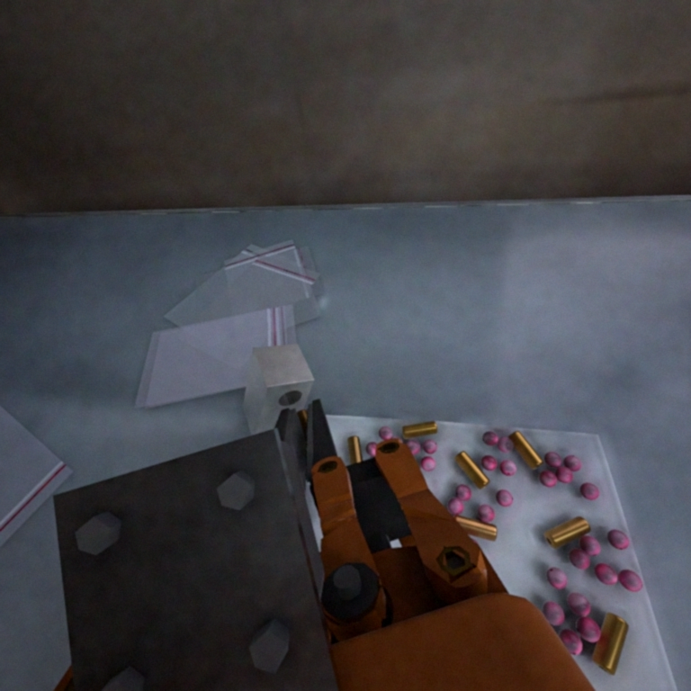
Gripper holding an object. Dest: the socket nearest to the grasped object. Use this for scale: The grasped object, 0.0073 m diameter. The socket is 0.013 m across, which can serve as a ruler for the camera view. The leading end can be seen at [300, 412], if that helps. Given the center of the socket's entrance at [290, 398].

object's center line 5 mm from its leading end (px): [303, 420]
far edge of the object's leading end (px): [301, 415]
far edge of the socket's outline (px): [292, 404]
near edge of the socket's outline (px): [287, 392]
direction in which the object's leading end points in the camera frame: [-0.40, -0.71, 0.58]
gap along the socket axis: 6 mm
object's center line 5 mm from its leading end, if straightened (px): [303, 420]
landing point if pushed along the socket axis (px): [297, 403]
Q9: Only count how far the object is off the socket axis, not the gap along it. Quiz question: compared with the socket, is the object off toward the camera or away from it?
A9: Away from it
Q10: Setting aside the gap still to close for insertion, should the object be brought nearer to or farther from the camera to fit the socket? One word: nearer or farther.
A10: nearer
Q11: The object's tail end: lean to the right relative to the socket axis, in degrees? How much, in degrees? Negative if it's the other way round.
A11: 0
